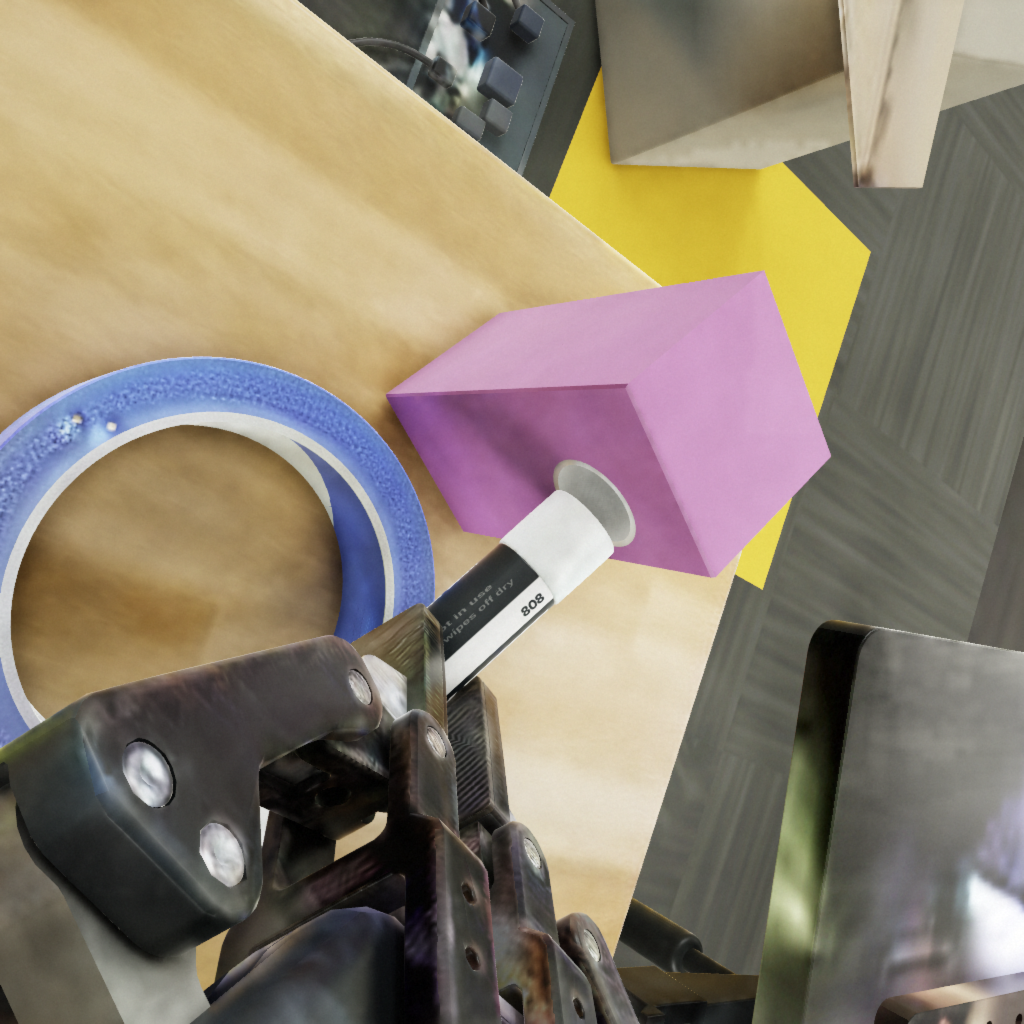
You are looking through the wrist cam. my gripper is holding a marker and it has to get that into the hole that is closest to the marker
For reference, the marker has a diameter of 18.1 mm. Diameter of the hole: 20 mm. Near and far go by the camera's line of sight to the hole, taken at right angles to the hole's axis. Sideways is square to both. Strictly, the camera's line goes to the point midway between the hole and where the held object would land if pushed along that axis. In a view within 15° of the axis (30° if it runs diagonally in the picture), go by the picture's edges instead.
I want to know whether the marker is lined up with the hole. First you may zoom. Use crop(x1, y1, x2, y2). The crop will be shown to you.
crop(360, 390, 680, 710)
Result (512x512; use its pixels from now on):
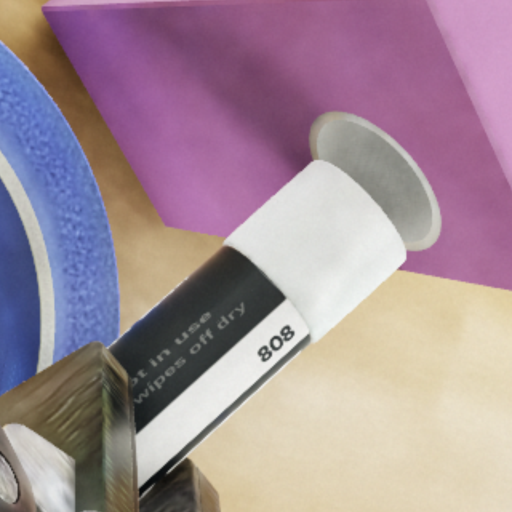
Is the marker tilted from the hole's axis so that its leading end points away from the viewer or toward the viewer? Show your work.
If it were straight, the marker would be seen about 61° from end-on
It's seen about 75° from end-on
Its tail end leans 75 - 61 = 14° away from the viewer, so its leading end points toward the viewer
So: Toward
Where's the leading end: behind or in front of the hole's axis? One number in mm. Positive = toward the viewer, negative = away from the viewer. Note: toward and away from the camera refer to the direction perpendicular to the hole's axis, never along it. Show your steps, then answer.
Leading end at (359, 210), hole at (373, 182)
Gap along the axis ≈ 2.8 mm
Pushed straight in, it lands at (373, 198)
Its miss has a component of 10.9 px away from the viewer
Scale that way ≈ 3.7 px/mm
Offset = 10.9 / 3.7 = 2.9 mm
So: -2.9
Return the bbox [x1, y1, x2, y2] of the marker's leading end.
[312, 158, 407, 261]
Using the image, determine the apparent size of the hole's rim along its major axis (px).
151 px
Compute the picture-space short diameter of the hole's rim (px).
75 px
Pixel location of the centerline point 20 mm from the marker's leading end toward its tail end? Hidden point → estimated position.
(249, 309)
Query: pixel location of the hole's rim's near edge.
(402, 155)
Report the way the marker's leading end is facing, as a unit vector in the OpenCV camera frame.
[0.73, -0.65, 0.21]
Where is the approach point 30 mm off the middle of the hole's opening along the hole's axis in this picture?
(216, 323)
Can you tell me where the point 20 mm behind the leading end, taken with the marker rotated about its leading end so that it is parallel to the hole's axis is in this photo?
(257, 302)
